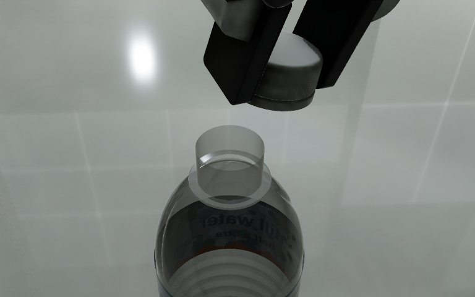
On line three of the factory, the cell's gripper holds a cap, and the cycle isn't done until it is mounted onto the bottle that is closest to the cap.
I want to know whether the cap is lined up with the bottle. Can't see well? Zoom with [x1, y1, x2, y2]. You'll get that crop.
[140, 0, 390, 250]
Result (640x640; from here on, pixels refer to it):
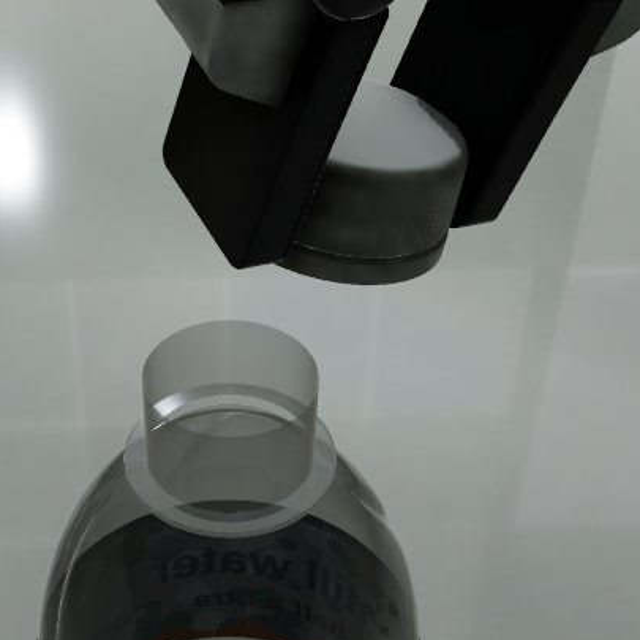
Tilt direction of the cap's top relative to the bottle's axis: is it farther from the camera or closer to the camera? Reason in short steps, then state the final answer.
If it were straight, the cap would be seen about 56° from end-on
It's seen about 62° from end-on
Its top leans 62 - 56 = 6° farther from the camera, so its leading end points closer to the camera
=> Farther
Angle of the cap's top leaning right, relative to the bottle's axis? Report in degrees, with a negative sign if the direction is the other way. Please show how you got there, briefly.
Leading end at (329, 222)
10 mm back along its center line: (346, 153)
If it were straight, that would be at (333, 155)
The difference has a component of 13.1 px right
At about 7.97 px/mm, that's 13.1 / 7.97 = 1.6 mm
Its top leans asin(1.6 / 10) = 9° that way, so its leading end points left
=> 9
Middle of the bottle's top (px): (230, 450)
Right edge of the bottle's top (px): (337, 454)
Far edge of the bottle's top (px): (235, 380)
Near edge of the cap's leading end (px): (332, 283)
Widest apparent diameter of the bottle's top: 212 px
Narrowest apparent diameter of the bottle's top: 147 px
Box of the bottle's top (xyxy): [124, 381, 336, 529]
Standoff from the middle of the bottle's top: 42.0 mm
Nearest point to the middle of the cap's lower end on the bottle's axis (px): (232, 218)
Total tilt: 11 deg
